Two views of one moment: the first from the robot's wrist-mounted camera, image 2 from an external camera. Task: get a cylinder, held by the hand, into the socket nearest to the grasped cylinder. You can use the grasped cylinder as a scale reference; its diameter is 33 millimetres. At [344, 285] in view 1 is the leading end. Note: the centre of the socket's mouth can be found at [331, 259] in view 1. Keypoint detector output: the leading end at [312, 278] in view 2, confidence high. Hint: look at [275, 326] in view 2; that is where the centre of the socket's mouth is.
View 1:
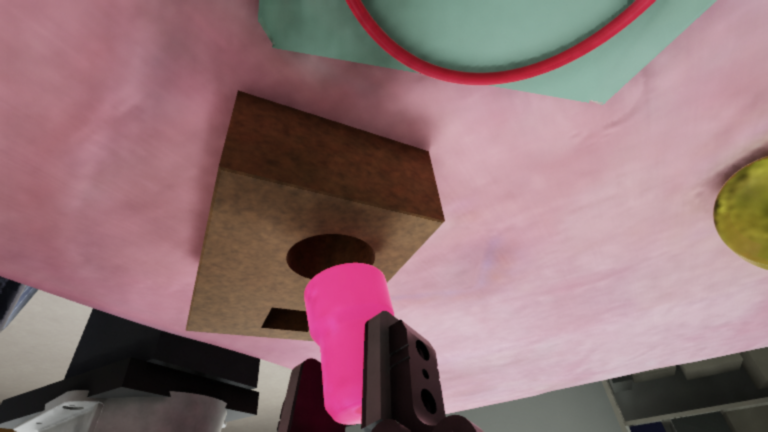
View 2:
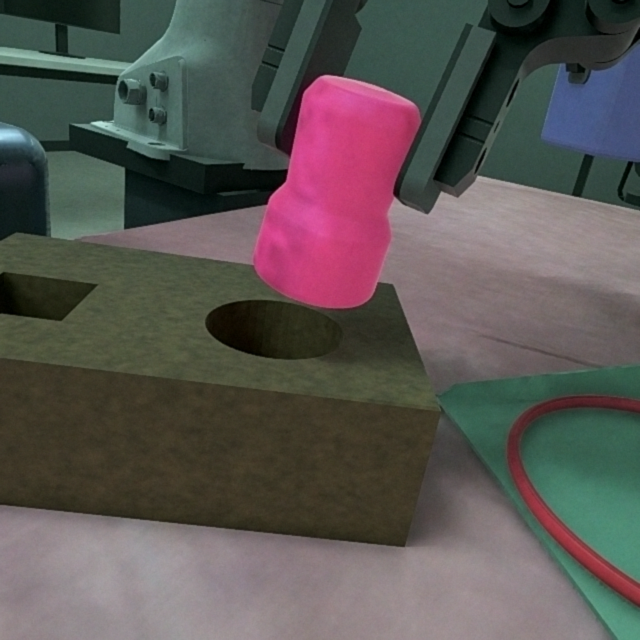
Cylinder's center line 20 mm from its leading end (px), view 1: [354, 330]

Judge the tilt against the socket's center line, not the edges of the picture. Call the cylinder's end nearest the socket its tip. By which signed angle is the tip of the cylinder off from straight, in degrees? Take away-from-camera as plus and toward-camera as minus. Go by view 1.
+5°
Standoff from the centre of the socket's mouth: 16 mm
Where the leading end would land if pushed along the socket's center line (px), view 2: [303, 334]

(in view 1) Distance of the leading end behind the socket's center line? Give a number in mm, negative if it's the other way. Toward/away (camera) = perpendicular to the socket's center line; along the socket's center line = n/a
-7

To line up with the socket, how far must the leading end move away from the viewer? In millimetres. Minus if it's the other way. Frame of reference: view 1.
7

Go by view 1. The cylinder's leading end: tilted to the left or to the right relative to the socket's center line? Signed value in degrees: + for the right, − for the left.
-8

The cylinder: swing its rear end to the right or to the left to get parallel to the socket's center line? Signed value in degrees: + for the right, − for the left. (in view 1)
-8
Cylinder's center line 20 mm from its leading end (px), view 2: [333, 208]
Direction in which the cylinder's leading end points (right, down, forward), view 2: [-0.27, 0.84, 0.47]
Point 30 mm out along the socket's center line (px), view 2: [289, 221]
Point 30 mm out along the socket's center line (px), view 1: [331, 324]
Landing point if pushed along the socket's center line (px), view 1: [344, 251]
